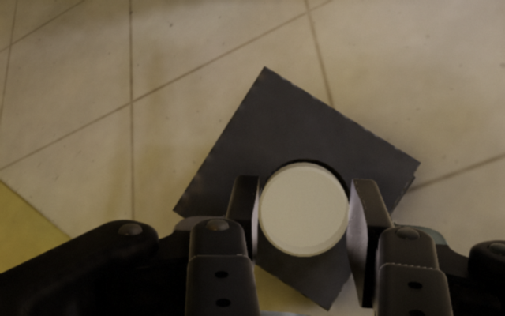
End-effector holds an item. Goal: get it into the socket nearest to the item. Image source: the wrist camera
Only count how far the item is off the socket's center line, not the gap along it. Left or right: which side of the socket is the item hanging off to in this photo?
left

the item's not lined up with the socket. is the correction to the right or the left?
to the right

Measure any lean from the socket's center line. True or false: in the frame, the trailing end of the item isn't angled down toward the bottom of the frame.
False
